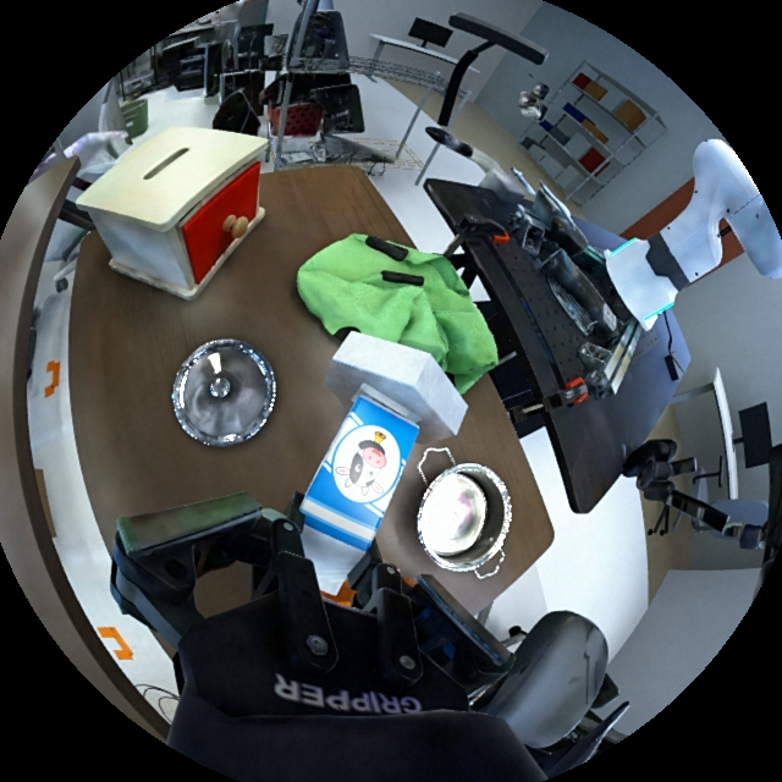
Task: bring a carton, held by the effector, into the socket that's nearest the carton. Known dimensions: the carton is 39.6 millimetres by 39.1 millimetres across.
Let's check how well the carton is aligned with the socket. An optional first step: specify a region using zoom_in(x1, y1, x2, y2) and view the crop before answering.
zoom_in(220, 350, 490, 620)
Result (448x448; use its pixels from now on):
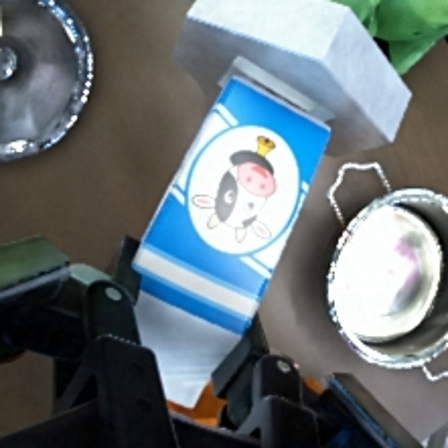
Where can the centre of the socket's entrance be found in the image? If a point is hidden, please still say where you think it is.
[271, 98]
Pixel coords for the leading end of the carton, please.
[268, 117]
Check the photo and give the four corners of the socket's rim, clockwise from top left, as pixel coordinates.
[238, 54], [337, 116], [297, 133], [215, 83]
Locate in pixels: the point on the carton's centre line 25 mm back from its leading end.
[240, 174]
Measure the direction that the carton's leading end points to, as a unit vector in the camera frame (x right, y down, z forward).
[0.38, -0.77, 0.52]
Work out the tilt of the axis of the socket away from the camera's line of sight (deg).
70.3
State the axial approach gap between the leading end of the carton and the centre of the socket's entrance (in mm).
7
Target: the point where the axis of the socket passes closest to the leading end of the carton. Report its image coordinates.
[262, 114]
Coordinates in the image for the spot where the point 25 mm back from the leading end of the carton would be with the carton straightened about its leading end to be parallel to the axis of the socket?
[236, 175]
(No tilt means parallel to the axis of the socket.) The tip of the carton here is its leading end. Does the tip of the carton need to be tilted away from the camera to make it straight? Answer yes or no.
no
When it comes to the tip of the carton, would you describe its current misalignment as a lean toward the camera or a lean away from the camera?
Away
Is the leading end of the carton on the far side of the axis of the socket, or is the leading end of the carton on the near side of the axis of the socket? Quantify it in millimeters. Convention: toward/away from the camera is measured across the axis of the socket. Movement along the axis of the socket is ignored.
Unclear from this view: probably between 6 mm to the near side and 4 mm to the far side. A closer look or another angle would help.
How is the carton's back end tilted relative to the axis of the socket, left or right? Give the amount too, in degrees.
2.4° right
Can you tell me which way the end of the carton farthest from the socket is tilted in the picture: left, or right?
Right
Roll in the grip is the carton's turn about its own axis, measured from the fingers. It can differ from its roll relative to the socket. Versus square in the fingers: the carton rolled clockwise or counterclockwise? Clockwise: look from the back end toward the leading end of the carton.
counterclockwise
